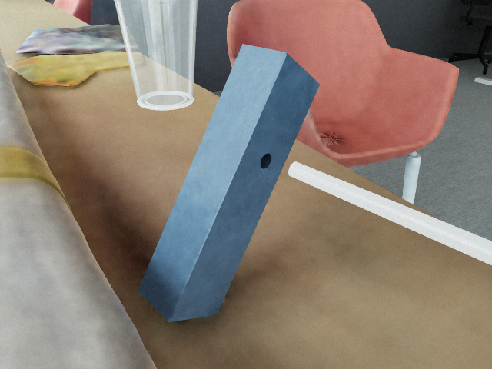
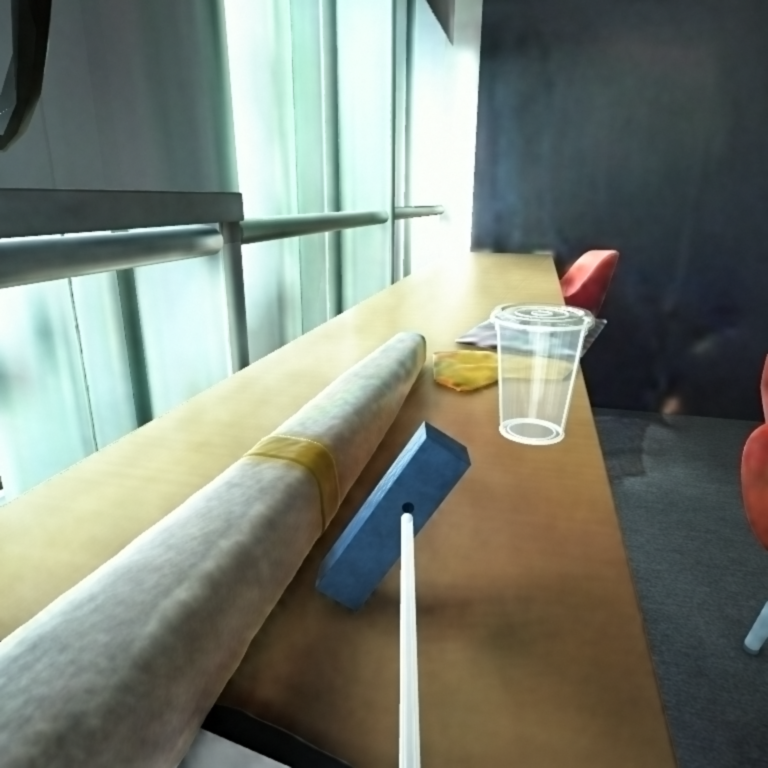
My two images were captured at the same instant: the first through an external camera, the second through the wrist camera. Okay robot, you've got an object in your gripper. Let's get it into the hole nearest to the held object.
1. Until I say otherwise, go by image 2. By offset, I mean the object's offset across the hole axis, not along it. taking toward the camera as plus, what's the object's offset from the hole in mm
+2.3 mm

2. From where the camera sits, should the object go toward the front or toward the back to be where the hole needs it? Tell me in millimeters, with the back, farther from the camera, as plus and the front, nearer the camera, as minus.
+2.3 mm
